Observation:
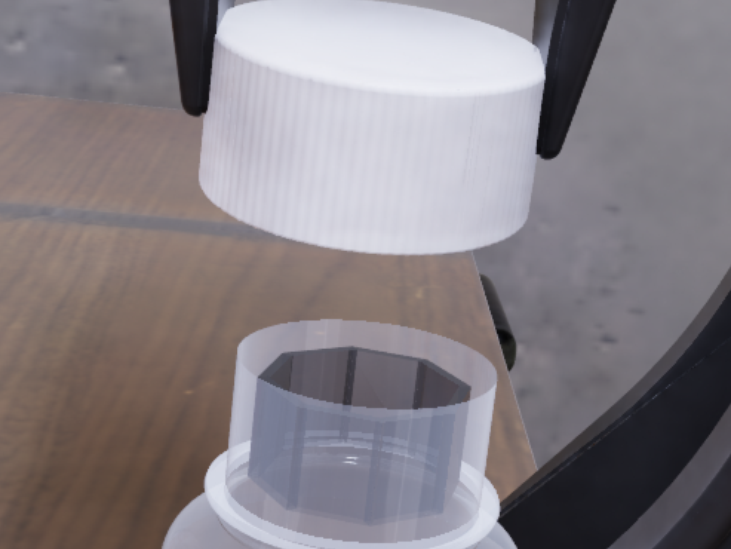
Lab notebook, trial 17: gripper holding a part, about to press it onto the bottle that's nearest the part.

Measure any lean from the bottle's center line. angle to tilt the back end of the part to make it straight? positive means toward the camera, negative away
-7°
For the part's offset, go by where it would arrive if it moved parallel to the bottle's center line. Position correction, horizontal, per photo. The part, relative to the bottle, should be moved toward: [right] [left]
Right
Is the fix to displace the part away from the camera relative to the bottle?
Yes
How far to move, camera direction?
10 mm away from the camera.
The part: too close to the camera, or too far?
Too close
